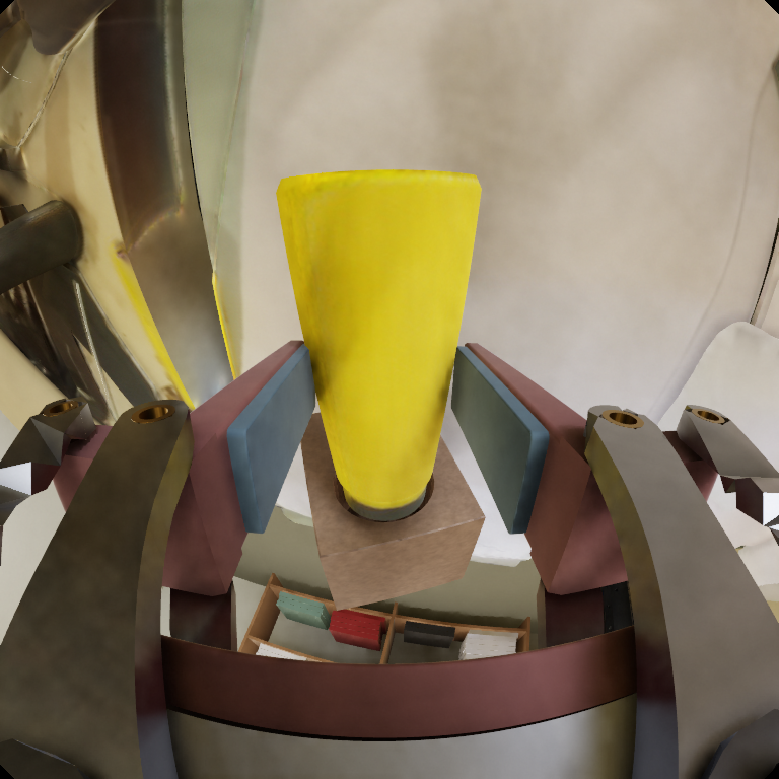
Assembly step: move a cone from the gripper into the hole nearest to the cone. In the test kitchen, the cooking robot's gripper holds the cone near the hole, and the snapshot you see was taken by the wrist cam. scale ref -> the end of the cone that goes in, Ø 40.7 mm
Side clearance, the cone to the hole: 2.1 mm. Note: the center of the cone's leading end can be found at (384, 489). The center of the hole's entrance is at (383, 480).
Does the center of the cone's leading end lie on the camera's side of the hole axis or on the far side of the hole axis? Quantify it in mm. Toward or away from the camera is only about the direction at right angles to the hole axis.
14 mm to the camera's side
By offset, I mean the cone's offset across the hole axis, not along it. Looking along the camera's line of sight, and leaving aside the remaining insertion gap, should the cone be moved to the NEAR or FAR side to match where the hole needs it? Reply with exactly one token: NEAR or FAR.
FAR
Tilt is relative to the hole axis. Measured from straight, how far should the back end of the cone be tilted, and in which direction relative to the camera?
5°, toward the camera
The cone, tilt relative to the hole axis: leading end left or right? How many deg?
1° right
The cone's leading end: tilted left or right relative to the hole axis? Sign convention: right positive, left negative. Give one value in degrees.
1
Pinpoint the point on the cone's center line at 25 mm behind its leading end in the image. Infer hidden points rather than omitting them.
(383, 441)
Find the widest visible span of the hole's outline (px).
101
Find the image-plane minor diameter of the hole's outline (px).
77
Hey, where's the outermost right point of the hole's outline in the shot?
(434, 479)
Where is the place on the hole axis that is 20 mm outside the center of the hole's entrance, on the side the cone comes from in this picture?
(383, 448)
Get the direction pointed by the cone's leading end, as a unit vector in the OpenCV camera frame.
[0.01, 0.85, 0.52]
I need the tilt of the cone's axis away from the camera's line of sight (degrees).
43
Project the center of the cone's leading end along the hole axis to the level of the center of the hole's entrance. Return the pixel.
(384, 505)
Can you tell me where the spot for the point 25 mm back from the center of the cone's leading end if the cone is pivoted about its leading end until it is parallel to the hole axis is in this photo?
(384, 445)
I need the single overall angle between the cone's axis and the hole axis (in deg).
5
